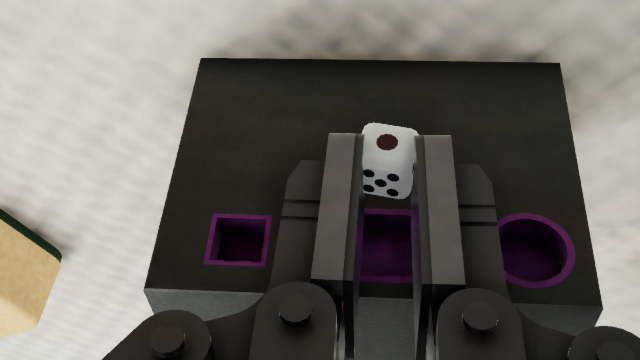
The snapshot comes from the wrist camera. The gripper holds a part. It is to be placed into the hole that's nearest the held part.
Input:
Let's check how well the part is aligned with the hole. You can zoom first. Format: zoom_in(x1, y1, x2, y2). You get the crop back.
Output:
zoom_in(250, 110, 480, 340)
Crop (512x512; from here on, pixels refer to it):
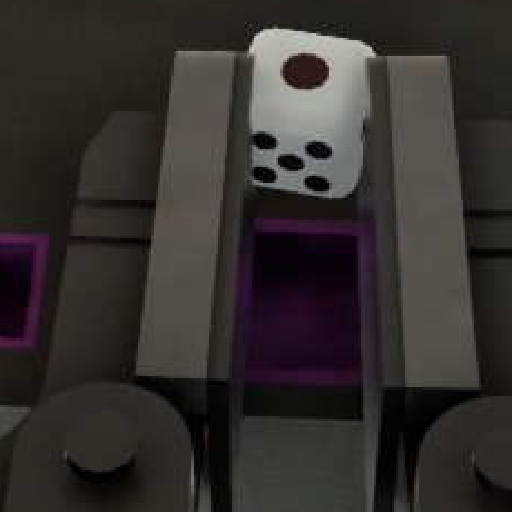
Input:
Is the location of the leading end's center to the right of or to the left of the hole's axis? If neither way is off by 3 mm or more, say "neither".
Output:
neither
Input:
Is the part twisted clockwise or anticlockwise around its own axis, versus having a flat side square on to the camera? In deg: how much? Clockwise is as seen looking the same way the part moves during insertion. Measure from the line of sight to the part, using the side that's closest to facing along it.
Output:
Clockwise, 10.7°
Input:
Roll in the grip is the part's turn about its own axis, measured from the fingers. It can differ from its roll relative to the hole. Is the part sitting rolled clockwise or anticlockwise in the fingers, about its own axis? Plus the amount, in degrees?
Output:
Clockwise, 10.8°
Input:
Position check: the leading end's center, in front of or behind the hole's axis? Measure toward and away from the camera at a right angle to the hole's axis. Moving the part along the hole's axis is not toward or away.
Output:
Behind
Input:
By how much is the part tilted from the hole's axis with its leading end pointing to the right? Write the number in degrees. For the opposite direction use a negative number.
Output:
0.3
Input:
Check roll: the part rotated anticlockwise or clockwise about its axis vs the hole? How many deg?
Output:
Clockwise, 10.7°
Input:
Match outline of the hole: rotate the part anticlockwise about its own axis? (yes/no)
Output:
Yes
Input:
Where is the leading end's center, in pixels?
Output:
(303, 152)
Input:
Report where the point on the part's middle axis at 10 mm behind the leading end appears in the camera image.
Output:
(305, 80)
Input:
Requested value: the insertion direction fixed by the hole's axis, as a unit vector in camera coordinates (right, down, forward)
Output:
[0.05, 0.62, 0.78]
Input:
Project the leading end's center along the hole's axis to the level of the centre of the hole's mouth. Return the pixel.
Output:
(300, 252)
